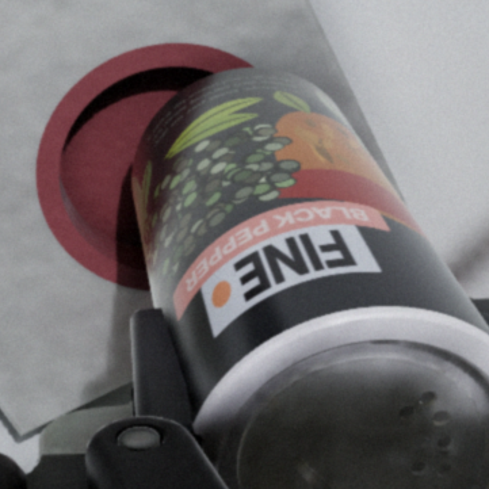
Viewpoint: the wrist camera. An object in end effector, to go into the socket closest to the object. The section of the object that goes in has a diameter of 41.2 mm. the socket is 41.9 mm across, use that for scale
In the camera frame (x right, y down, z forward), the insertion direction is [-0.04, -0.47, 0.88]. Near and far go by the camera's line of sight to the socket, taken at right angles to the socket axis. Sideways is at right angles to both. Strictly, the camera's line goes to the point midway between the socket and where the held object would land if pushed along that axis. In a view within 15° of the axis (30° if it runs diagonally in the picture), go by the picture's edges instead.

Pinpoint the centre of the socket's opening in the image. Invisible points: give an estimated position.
[170, 174]
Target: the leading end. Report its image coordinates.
[243, 175]
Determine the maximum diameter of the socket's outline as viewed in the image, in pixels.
223
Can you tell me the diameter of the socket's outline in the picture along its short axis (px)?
202
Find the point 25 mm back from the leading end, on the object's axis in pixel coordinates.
[268, 235]
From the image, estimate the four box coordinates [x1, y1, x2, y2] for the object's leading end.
[131, 67, 356, 274]
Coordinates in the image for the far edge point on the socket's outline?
[203, 265]
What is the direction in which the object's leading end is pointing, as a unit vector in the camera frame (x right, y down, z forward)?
[-0.04, -0.47, 0.88]
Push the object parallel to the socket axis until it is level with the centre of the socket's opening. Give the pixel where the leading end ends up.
[238, 161]
